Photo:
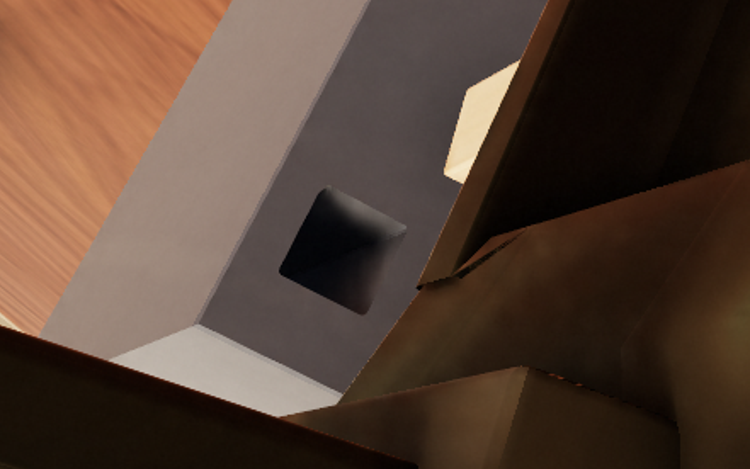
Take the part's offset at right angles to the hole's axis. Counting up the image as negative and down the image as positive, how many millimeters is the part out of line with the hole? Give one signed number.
-2 mm
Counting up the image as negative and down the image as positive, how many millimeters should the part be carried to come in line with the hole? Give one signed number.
+2 mm
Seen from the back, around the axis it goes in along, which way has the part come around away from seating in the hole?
Counterclockwise
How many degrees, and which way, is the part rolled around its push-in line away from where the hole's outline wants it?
9.1° counterclockwise.
